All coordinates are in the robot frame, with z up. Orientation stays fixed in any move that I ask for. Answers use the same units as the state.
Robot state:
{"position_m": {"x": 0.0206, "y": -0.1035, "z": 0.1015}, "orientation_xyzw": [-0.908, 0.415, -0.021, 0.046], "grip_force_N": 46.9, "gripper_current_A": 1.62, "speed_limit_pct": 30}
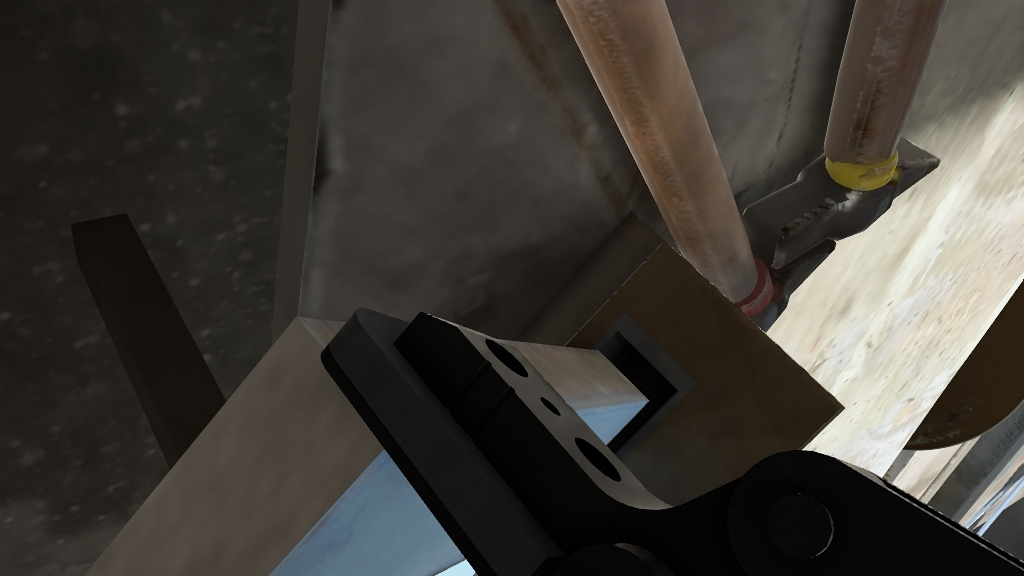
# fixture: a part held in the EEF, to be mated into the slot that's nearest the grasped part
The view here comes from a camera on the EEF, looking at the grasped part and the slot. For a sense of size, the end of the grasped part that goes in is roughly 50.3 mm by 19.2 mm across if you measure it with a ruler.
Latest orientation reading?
[-0.908, 0.415, -0.021, 0.046]
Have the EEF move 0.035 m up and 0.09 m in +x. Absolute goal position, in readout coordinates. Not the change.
{"x": 0.1106, "y": -0.1035, "z": 0.1365}
